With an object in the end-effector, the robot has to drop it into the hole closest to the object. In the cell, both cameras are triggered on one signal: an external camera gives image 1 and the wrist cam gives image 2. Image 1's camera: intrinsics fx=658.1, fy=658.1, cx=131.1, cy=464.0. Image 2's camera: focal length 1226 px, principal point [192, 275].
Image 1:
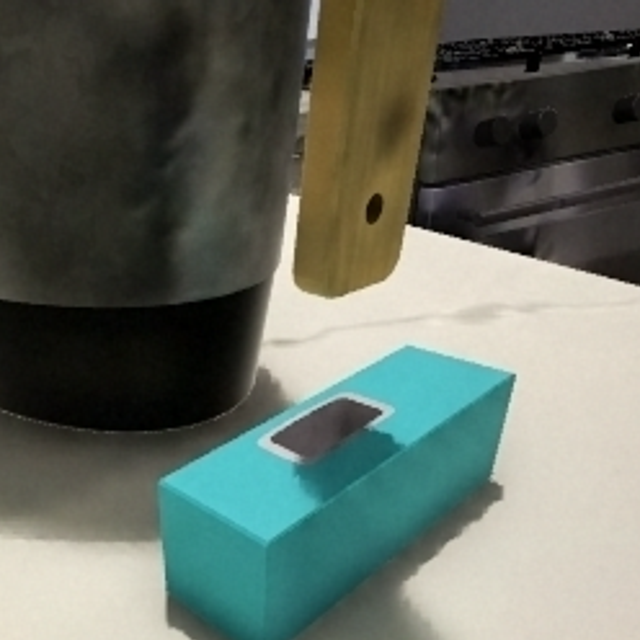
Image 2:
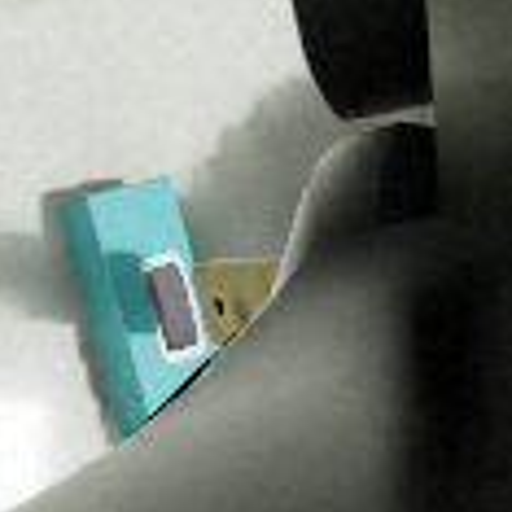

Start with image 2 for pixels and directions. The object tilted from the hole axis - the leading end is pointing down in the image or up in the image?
up

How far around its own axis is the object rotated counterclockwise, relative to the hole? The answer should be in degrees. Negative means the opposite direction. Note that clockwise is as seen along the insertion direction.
0.2

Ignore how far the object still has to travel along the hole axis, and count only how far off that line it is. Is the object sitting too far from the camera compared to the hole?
No

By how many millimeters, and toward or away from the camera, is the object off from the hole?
1.5 mm toward the camera.
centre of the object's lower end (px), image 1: [342, 288]
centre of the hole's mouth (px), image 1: [326, 425]
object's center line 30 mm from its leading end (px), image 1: [367, 98]
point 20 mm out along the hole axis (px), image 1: [333, 333]
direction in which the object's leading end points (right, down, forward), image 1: [0.04, 0.85, 0.52]
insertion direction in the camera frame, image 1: [0.09, 0.84, 0.54]
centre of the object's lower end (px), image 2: [210, 301]
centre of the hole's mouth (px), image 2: [173, 306]
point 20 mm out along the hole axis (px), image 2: [201, 303]
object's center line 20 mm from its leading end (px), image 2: [243, 302]
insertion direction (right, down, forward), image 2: [-0.40, 0.07, 0.91]
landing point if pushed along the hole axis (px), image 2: [168, 306]
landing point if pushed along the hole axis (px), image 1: [330, 428]

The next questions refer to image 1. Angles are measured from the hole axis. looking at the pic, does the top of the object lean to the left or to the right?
right

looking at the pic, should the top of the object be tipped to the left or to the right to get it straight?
left
